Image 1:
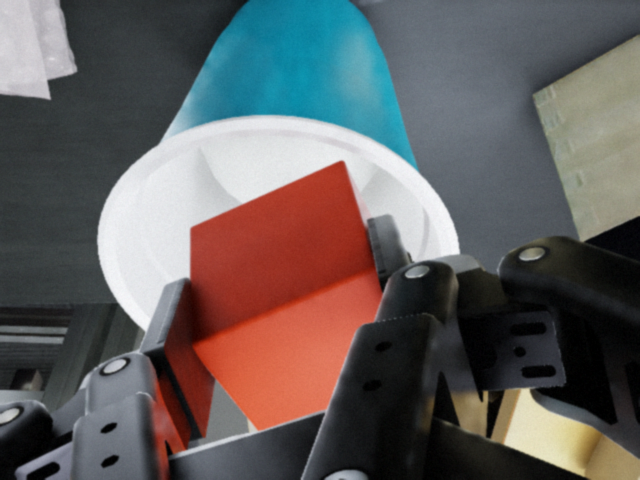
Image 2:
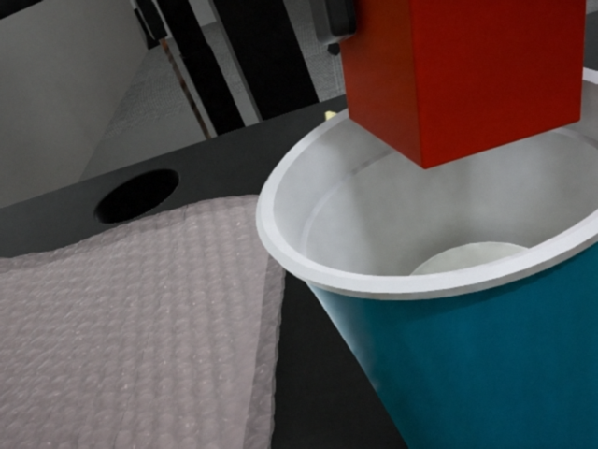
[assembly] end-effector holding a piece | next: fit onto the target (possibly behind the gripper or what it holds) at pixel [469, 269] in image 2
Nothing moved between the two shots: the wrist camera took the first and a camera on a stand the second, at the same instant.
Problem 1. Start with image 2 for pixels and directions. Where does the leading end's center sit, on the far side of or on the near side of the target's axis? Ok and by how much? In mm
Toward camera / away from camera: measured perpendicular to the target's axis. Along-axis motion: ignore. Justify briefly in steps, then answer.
Image 2: leading end at (456, 120), target at (469, 269)
Image 1: leading end at (299, 251), target at (287, 181)
Let g be the gap along the axis, d the offset away from image 2's camera, and s the offset to the right in image 2
s ≈ 6.0 mm
In image 2 it looks 39.0 mm out along the axis: 0.77 g + 0.64 d - 0.01 s = 39.0
In image 1 it looks 18.5 mm out along the axis: 0.62 g - 0.79 d - 0.06 s = 18.5
Solving: g = 42.7 mm, d = 9.6 mm
Answer: Far side, 9.6 mm
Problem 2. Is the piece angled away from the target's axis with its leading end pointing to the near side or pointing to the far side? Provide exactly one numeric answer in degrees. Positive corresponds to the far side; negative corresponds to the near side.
-5
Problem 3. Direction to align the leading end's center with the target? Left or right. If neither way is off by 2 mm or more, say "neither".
Left
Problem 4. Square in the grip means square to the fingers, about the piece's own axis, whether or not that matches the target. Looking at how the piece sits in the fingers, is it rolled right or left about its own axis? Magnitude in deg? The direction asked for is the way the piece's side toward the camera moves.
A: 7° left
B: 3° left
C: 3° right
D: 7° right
D
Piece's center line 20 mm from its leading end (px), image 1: (308, 300)
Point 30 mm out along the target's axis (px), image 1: (281, 244)
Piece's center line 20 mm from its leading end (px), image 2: (452, 46)
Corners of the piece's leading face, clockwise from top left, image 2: (348, 119), (480, 81), (582, 122), (423, 171)
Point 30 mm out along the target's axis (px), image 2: (447, 184)
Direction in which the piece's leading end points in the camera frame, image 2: [0.16, 0.86, 0.48]
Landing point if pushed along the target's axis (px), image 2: (484, 244)
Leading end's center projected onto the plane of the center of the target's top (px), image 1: (307, 158)
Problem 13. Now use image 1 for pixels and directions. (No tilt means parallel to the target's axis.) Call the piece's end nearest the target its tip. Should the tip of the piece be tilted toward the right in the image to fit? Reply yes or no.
yes
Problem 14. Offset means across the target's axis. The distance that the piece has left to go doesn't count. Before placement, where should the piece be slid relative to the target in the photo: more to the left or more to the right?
It should be slid more to the left.
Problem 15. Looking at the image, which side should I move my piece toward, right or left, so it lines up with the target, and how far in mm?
Left, 5.5 mm
